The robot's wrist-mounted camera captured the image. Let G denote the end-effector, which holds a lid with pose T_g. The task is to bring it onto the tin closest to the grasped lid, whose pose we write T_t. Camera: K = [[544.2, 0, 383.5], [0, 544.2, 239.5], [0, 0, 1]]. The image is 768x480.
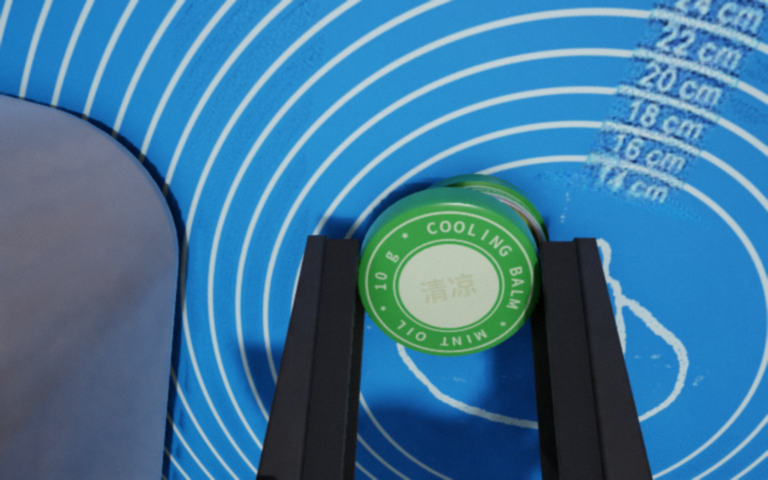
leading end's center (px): [447, 268]
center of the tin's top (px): [473, 262]
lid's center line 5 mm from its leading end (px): [447, 279]
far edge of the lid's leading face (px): [452, 339]
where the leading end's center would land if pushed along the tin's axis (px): [447, 251]
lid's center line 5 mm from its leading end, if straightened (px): [447, 278]
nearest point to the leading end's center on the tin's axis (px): [474, 281]
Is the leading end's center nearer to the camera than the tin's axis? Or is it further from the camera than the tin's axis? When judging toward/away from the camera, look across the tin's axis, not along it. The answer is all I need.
nearer
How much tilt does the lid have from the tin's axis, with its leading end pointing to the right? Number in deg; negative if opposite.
-1
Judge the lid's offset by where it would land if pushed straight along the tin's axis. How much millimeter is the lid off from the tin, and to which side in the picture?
6.9 mm to the left
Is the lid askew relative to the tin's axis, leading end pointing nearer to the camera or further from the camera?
nearer
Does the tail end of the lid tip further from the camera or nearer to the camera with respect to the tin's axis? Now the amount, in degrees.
further, 4 degrees
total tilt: 4 degrees
